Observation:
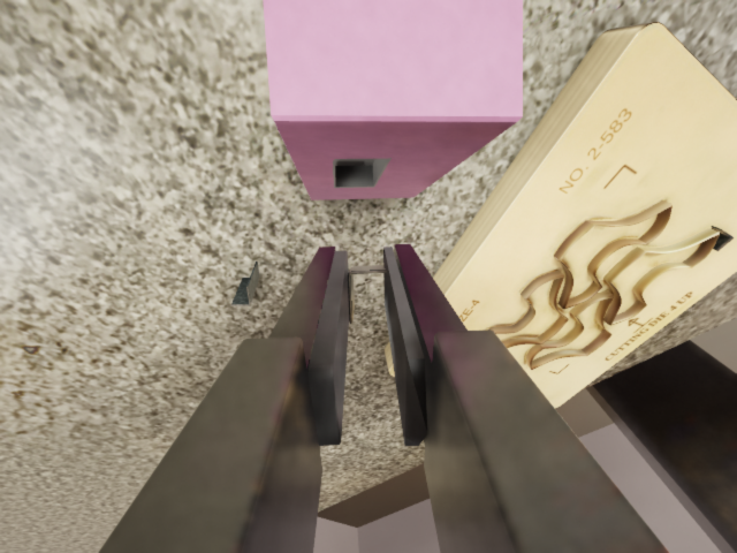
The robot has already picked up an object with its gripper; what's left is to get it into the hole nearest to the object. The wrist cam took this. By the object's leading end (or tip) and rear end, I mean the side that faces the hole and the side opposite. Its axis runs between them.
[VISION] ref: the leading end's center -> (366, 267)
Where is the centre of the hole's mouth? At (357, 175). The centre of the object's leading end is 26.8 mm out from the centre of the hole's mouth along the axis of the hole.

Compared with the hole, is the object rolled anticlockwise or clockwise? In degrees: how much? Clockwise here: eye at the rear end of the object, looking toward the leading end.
4 degrees anticlockwise
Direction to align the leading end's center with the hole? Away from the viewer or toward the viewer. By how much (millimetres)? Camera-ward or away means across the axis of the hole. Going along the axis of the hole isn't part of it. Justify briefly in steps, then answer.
Leading end at (366, 267), hole at (357, 175)
Gap along the axis ≈ 26.8 mm
Pushed straight in, it lands at (362, 163)
Its miss has a component of 11.9 px toward the viewer
Scale that way ≈ 1.02 px/mm
Offset = 11.9 / 1.02 = 11.7 mm
Answer: 11.7 mm away
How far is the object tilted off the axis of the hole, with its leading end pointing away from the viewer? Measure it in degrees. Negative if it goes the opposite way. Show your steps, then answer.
If it were straight, the object would be seen about 93° from end-on
It's seen about 93° from end-on
Its rear end leans 93 - 93 = 0°
Answer: 0
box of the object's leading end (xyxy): [346, 265, 389, 271]
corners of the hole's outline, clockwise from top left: (335, 160), (387, 160), (373, 186), (335, 187)
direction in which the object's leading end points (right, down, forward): [-0.04, -1.00, -0.08]
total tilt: 0 degrees
